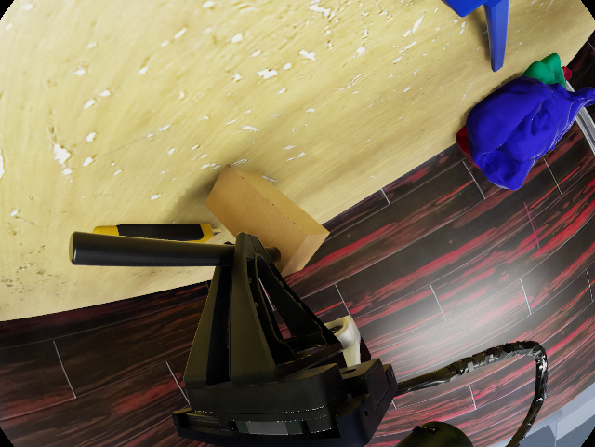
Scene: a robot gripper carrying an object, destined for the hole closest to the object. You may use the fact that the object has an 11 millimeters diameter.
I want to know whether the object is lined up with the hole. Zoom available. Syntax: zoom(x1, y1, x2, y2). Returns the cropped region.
zoom(210, 210, 310, 310)
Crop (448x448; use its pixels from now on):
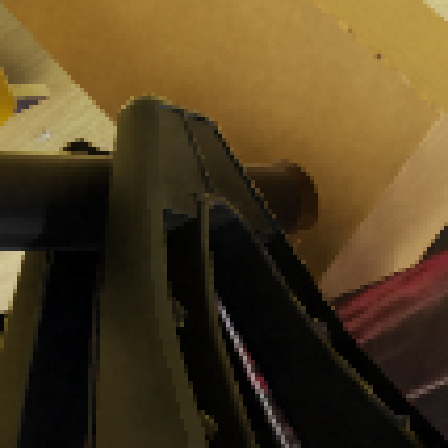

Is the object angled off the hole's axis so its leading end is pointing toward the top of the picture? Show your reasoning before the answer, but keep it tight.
Leading end at (273, 203)
30 mm back along its center line: (139, 202)
If it were straight, that would be at (144, 233)
The difference has a component of 30.7 px toward the top of the picture
At about 8.2 px/mm, that's 30.7 / 8.2 = 3.7 mm
Its back end leans asin(3.7 / 30) = 7° that way, so its leading end points toward the bottom of the picture
Answer: no

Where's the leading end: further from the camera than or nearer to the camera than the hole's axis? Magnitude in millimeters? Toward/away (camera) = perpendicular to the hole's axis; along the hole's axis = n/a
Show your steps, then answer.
Leading end at (273, 203), hole at (281, 202)
Gap along the axis ≈ 3.6 mm
Pushed straight in, it lands at (286, 200)
Its miss has a component of 5.2 px nearer to the camera
Scale that way ≈ 5.74 px/mm
Offset = 5.2 / 5.74 = 0.9 mm
Answer: nearer, 0.9 mm

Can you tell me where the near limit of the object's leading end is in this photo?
(305, 196)

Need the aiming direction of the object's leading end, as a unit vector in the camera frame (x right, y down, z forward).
[0.46, 0.11, 0.88]

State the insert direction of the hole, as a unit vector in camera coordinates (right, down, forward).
[0.43, -0.01, 0.90]
